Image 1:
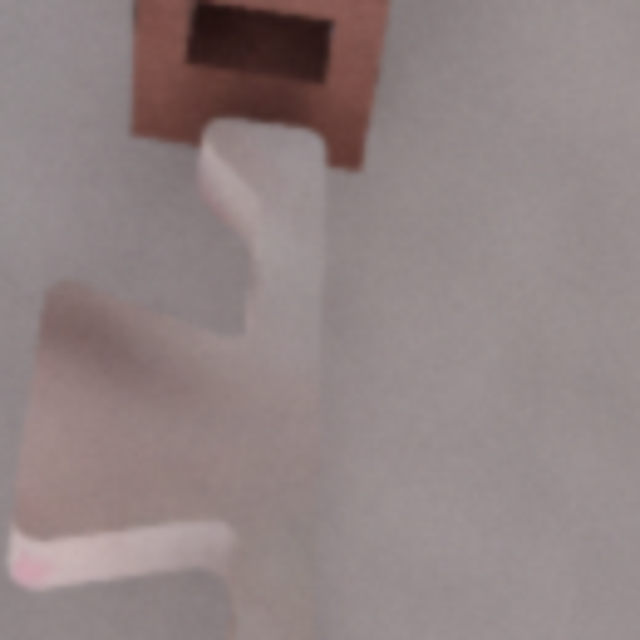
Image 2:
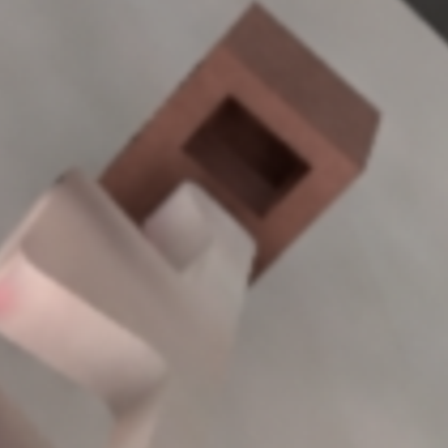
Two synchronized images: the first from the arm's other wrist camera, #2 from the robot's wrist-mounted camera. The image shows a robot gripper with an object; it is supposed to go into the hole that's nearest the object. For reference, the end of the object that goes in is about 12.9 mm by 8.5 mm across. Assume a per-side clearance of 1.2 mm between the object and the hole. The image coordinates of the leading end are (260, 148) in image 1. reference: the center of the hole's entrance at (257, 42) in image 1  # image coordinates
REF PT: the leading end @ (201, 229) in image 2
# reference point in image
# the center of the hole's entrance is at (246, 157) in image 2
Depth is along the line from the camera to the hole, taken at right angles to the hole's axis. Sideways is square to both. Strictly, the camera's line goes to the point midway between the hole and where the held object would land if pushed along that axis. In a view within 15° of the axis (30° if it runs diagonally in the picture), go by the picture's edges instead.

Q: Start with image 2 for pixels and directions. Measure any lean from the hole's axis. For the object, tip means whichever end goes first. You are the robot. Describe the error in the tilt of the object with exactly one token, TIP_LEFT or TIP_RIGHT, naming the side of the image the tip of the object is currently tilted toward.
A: TIP_LEFT
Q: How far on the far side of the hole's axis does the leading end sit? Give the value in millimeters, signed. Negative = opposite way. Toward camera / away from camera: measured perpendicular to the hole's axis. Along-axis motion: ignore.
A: 10
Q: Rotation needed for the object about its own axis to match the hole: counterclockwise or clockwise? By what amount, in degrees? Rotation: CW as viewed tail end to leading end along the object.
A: 3.3° counterclockwise
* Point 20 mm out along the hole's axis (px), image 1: (233, 200)
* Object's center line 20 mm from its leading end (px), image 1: (251, 308)
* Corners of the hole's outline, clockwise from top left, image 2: (229, 92), (313, 167), (262, 221), (179, 148)
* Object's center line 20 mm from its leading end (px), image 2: (180, 291)
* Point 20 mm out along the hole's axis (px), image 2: (215, 208)
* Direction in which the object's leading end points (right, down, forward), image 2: [0.14, -0.31, 0.94]
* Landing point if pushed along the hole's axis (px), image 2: (211, 212)
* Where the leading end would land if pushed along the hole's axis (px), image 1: (267, 99)
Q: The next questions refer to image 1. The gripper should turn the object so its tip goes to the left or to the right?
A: So the tip goes to the right.
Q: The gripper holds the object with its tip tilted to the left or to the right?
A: The tip is tilted to the left.
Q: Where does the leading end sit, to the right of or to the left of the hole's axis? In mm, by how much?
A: 2 mm right
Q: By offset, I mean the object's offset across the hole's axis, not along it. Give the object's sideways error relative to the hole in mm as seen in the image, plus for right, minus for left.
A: +2 mm
